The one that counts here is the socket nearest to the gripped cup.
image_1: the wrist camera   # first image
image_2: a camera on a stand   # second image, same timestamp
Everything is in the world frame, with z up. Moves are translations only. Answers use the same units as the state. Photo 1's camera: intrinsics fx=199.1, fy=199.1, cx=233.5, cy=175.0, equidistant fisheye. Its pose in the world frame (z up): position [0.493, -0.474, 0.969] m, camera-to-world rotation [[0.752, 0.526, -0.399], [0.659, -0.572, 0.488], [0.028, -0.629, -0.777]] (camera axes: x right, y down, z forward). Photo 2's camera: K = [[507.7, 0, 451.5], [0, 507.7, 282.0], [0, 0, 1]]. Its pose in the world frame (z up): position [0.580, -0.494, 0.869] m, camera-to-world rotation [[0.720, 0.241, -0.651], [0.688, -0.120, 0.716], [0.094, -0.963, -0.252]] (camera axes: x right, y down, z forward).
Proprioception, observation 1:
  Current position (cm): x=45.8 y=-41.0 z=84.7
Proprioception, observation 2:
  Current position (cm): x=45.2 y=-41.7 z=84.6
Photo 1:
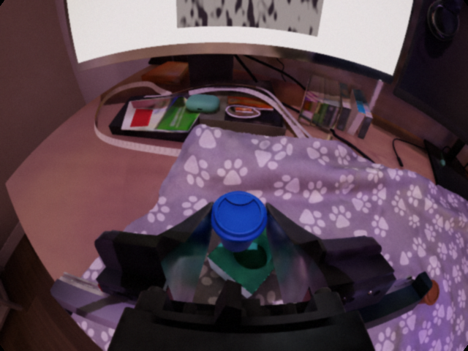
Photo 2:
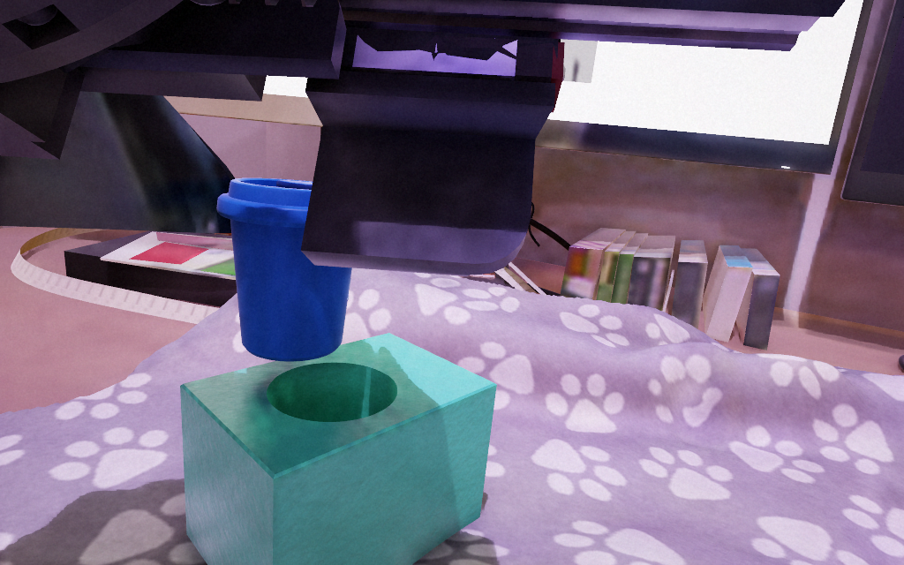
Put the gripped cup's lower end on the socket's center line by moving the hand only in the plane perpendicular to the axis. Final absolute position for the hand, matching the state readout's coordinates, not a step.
x=46.8 y=-41.4 z=84.6
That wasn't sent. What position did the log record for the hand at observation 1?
x=45.8 y=-41.0 z=84.7
